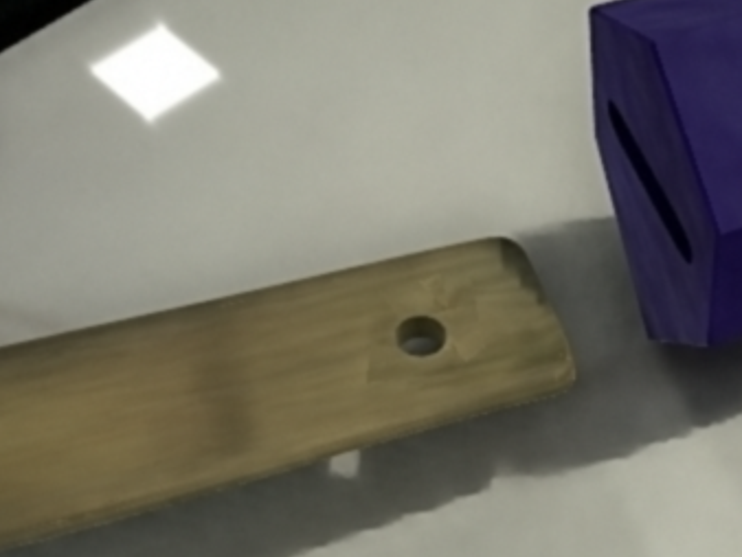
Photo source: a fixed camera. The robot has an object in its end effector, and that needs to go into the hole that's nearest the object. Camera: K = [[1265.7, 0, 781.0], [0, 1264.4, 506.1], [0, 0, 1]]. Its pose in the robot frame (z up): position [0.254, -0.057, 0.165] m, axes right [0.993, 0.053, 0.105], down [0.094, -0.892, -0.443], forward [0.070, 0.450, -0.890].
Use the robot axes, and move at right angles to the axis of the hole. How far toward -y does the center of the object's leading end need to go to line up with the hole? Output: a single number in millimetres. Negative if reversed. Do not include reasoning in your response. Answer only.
-3.6
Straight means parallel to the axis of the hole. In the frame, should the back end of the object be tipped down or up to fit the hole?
down
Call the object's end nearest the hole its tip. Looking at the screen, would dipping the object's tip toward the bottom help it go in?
No
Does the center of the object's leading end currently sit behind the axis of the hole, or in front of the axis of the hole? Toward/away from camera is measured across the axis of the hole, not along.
behind
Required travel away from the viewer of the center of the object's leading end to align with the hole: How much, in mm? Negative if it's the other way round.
-9.0
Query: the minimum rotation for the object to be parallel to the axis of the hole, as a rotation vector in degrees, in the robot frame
[3, -6, 0]
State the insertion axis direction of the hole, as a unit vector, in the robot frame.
[0.88, 0.48, 0.00]
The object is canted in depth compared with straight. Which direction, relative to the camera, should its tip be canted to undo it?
Toward the camera
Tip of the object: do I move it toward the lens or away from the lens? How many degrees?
Toward the lens, 6°
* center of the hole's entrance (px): [648, 180]
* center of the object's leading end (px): [546, 307]
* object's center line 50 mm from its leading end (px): [150, 405]
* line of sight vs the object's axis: 75°
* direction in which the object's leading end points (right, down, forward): [0.88, -0.29, 0.38]
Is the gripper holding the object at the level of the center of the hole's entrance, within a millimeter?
no
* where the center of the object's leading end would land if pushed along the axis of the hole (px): [659, 271]
